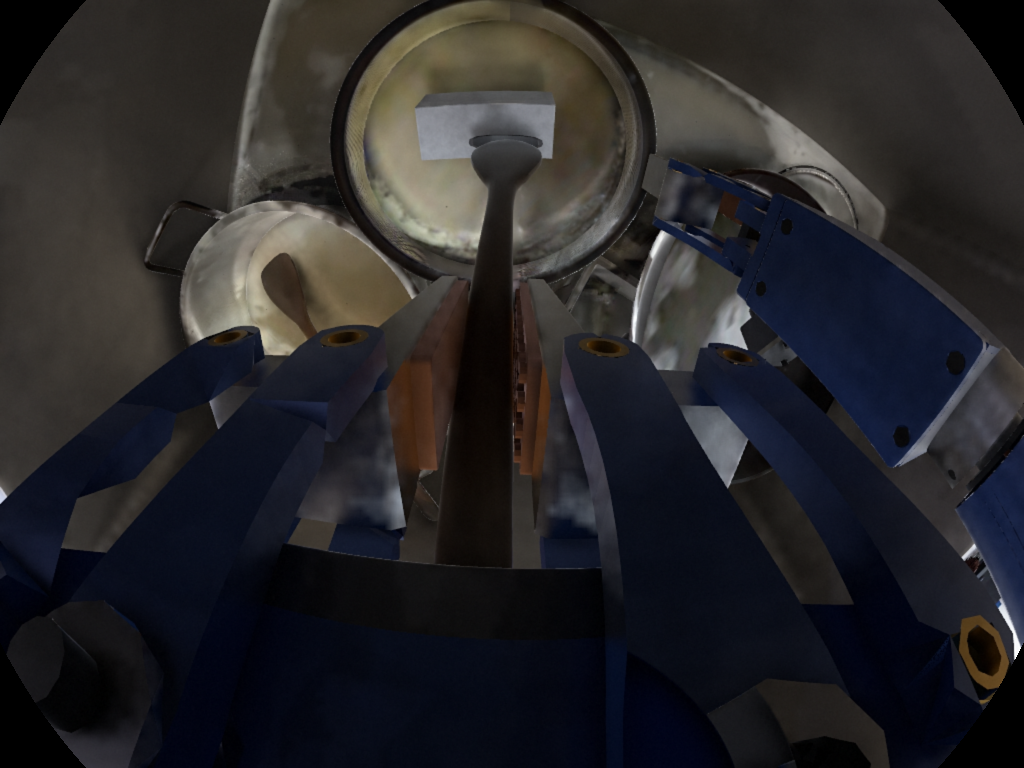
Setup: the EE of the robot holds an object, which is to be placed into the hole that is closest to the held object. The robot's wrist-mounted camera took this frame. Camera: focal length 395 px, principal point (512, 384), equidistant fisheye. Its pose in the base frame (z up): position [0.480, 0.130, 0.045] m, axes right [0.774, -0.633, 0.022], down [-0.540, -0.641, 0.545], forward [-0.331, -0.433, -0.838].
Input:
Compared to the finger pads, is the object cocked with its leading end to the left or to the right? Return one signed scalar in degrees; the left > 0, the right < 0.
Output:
0
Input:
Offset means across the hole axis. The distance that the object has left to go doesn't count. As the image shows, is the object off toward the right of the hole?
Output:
Yes
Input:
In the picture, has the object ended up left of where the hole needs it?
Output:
No
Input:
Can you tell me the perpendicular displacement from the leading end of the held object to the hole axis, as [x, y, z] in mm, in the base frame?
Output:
[-1.1, 1.1, 0.0]
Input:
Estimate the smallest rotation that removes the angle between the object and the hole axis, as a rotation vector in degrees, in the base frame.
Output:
[4, -3, 0]
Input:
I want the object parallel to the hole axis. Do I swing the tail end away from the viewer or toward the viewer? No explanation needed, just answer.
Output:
Away
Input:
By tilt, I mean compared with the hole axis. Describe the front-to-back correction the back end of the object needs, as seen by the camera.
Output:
Leaning away from the camera
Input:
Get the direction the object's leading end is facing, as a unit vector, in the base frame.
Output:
[0.23, 0.22, -0.95]
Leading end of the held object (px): (508, 142)
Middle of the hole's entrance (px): (505, 142)
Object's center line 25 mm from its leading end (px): (507, 154)
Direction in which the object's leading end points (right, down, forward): [0.02, -0.78, 0.63]
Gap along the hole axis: 0 mm
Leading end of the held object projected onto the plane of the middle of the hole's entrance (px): (508, 142)
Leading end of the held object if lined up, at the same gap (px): (505, 142)
